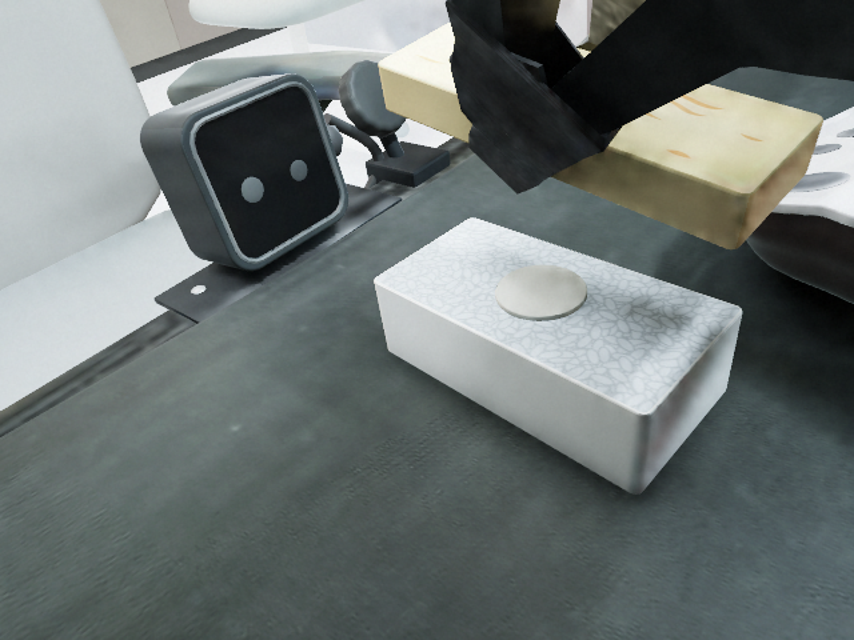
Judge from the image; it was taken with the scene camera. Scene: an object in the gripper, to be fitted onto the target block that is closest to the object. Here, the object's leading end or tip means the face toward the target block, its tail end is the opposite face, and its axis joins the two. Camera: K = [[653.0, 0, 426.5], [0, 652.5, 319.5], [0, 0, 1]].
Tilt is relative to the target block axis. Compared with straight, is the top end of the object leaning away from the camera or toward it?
Toward

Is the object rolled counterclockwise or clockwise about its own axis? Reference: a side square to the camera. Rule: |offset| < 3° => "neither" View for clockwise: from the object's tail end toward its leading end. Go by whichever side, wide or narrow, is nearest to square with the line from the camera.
clockwise

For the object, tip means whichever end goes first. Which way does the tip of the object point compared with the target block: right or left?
Left

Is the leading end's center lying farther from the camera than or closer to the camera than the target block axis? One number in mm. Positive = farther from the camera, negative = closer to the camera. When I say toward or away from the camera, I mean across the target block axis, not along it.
+5.5

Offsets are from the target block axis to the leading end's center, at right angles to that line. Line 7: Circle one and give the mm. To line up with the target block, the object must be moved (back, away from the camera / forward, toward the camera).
Forward, toward the camera, 5.5 mm

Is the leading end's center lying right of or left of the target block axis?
right

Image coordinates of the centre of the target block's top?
[540, 289]

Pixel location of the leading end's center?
[570, 139]

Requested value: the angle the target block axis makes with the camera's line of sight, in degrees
55

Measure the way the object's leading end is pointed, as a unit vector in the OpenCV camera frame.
[0.11, 0.68, 0.72]

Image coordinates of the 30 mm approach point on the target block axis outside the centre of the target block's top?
[537, 153]

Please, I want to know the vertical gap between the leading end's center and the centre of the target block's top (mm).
30.0

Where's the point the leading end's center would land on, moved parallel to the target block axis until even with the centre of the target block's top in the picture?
[569, 273]
